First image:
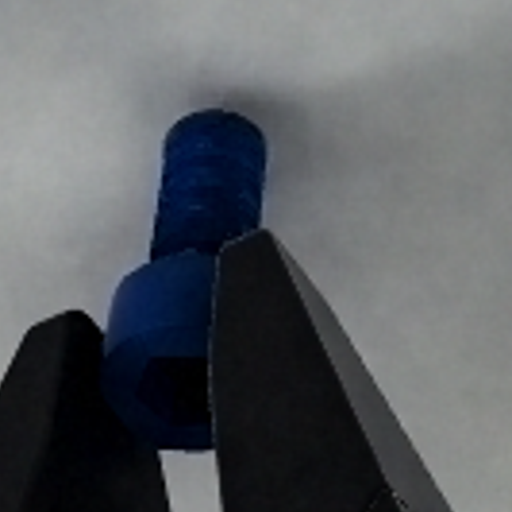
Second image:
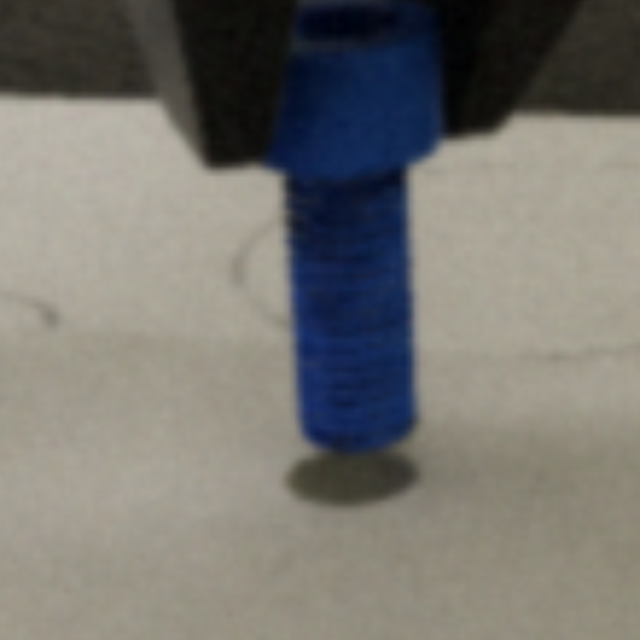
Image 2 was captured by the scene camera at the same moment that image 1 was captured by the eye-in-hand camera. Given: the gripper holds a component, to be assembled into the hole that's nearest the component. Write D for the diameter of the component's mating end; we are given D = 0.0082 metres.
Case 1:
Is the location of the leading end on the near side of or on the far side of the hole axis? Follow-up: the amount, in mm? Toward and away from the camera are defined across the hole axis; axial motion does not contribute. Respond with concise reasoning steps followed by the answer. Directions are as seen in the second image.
The second image: leading end at [357, 424], hole at [351, 474]
The first image: leading end at [216, 151], hole at [216, 156]
Let g be the gap along the axis, d the offset away from the second image's camera, and s the offset to the right in the second image
s ≈ 0.7 mm
In the second image it looks 3.5 mm out along the axis: 0.9 g + 0.43 d = 3.5
In the first image it looks -0.5 mm out along the axis: 0.57 g - 0.78 d - 0.24 s = -0.5
Solving: g = 2.7 mm, d = 2.4 mm
Final answer: 2.4 mm to the far side

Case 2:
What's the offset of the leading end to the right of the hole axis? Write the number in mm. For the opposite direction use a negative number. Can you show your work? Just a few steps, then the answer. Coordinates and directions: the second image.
Leading end at [357, 424], hole at [351, 474]
Gap along the axis ≈ 2.7 mm
Pushed straight in, it lands at [360, 459]
Its miss has a component of 9.4 px right
Scale that way ≈ 14.35 px/mm
Offset = 9.4 / 14.35 = 0.7 mm
Final answer: +0.7

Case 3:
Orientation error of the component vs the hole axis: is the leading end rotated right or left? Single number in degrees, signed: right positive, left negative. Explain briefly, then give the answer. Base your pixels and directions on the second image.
Leading end at [357, 424]
20 mm back along its center line: [343, 148]
If it were straight, that would be at [339, 143]
The difference has a component of 3.7 px right
At about 15.43 px/mm, that's 3.7 / 15.43 = 0.2 mm
Its tail end leans asin(0.2 / 20) = 1° that way, so its leading end points left
Final answer: -1

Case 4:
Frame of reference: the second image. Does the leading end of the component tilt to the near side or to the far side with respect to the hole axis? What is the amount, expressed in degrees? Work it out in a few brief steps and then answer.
If it were straight, the component would be seen about 66° from end-on
It's seen about 63° from end-on
Its tail end leans 66 - 63 = 3° to the near side, so its leading end points to the far side
Final answer: 3° to the far side
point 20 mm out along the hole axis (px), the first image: [190, 306]
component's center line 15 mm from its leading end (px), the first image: [201, 271]
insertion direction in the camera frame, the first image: [0.14, -0.60, 0.79]
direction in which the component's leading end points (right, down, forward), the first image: [0.12, -0.65, 0.75]
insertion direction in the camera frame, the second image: [0.06, 0.88, 0.47]
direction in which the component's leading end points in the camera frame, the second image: [0.05, 0.85, 0.52]
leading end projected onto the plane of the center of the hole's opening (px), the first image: [219, 132]
